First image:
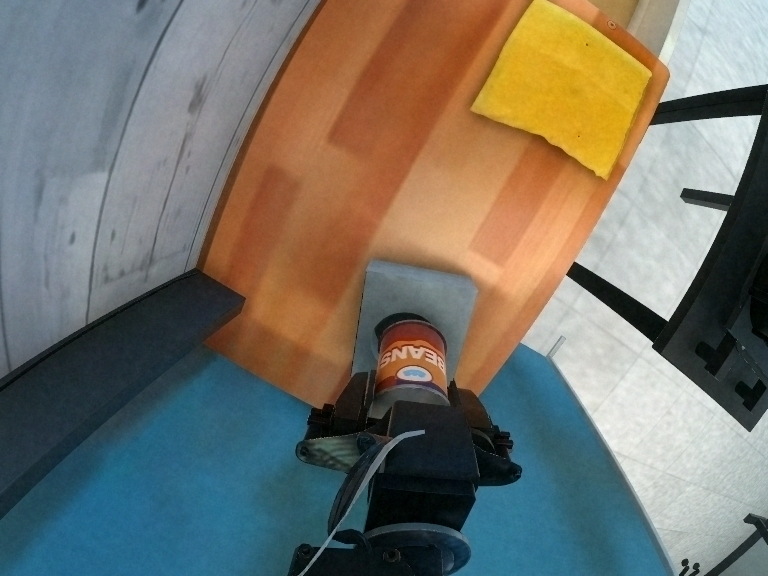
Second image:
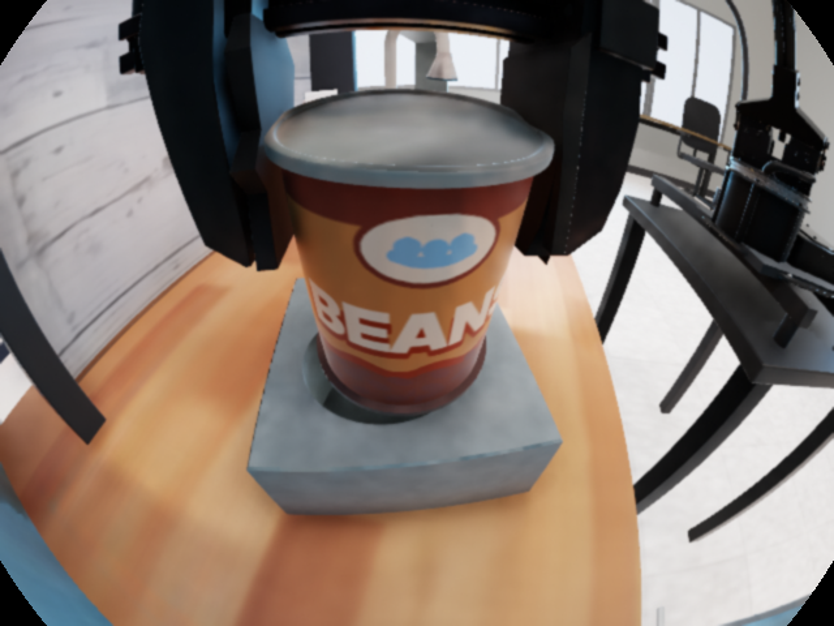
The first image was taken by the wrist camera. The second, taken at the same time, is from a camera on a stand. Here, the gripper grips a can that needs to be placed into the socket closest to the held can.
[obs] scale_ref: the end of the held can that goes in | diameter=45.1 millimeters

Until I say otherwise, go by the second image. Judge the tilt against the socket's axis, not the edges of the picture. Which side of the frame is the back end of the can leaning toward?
Right
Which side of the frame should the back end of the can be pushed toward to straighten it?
Left
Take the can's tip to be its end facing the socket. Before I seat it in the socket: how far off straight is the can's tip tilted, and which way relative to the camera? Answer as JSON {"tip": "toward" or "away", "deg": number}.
{"tip": "away", "deg": 12}
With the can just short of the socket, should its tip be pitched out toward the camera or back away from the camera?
Out toward the camera
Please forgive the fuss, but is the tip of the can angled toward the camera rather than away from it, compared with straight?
No
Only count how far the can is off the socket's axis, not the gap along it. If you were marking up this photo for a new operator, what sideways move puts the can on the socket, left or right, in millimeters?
Left, 5.1 mm
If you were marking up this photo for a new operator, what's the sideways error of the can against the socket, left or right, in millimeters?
Right, 5.1 mm
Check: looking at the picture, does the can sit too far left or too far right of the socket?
Too far right
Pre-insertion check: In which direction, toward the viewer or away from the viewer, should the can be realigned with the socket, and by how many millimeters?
Toward the viewer, 0.9 mm
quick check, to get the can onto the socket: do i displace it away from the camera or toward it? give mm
toward the camera, 0.9 mm
